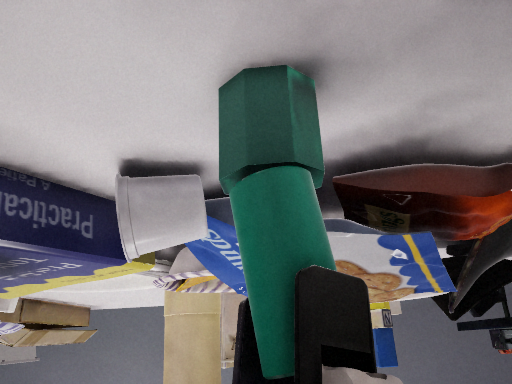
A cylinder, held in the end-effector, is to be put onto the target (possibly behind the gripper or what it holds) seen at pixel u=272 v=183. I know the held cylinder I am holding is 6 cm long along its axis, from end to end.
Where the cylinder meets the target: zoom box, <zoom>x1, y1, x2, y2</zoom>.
<zoom>170, 100, 380, 310</zoom>
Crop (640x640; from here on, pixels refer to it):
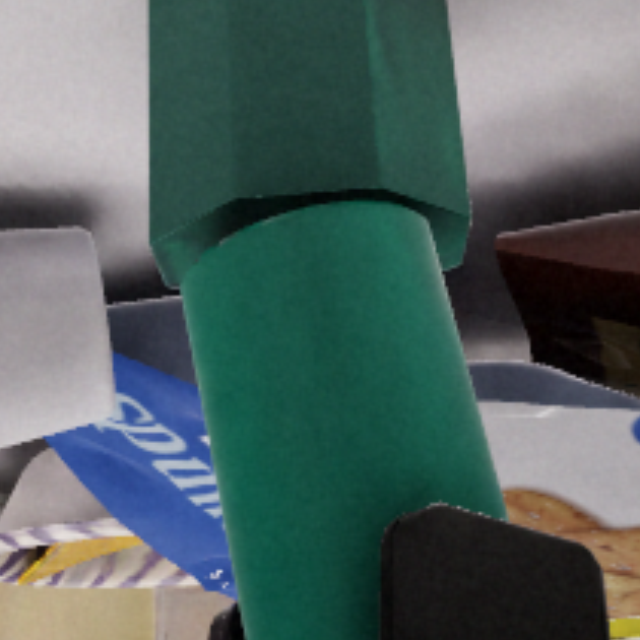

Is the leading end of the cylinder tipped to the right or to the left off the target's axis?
left

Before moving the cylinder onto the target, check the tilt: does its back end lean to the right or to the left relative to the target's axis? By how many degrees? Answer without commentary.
11 degrees right

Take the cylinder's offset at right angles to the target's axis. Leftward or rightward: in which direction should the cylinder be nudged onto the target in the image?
Rightward

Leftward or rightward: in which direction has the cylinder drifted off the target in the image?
Leftward

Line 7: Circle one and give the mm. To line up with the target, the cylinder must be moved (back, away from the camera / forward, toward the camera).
Back, away from the camera, 8 mm

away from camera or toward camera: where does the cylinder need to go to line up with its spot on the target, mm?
away from camera, 8 mm
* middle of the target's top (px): (311, 253)
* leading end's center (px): (303, 256)
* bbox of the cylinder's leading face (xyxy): [178, 196, 427, 307]
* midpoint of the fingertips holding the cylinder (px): (393, 577)
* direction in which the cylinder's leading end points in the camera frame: [-0.23, -0.91, 0.34]
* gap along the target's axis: 3 mm
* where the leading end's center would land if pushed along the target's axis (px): (302, 230)
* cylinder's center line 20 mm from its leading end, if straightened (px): (315, 426)
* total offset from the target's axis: 8 mm
